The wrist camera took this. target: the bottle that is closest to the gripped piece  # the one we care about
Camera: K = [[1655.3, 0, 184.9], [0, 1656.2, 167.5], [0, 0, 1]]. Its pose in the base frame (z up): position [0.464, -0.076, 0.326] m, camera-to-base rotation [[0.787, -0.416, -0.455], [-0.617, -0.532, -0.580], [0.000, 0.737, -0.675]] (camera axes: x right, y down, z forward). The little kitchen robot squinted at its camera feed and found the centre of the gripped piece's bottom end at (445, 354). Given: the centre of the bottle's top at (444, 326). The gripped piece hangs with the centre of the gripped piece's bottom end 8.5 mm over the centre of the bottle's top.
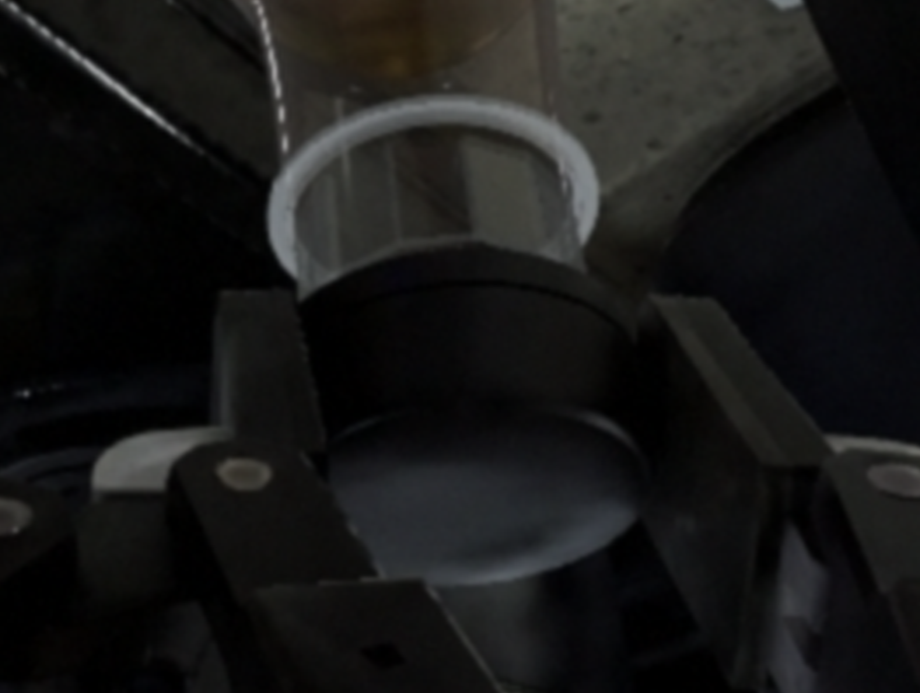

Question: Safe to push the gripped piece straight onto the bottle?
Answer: No. Shift the gripped piece 6.6 mm farther from the camera. Then push it straight on.
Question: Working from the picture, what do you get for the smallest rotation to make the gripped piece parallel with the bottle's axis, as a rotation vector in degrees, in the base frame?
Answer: [-1, 0, 0]
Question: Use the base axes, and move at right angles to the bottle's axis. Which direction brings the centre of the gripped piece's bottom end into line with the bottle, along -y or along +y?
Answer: -y
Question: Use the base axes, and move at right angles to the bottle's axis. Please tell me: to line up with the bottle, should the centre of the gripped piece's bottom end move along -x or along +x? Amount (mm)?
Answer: -x, 2.7 mm
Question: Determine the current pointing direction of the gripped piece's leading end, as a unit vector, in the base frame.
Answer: [0.01, 0.03, -1.00]
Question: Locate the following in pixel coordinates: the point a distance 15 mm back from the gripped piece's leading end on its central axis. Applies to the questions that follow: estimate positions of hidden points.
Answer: (462, 477)
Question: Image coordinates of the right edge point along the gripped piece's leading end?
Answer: (630, 332)
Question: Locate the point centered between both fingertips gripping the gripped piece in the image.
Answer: (453, 379)
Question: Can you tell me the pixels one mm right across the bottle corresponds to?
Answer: 9.0
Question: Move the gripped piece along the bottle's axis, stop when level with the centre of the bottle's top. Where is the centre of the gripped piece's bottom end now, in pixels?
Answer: (437, 291)
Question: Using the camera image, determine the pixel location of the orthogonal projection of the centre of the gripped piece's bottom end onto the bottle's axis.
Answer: (453, 388)
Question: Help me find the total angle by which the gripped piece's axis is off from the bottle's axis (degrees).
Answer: 2°
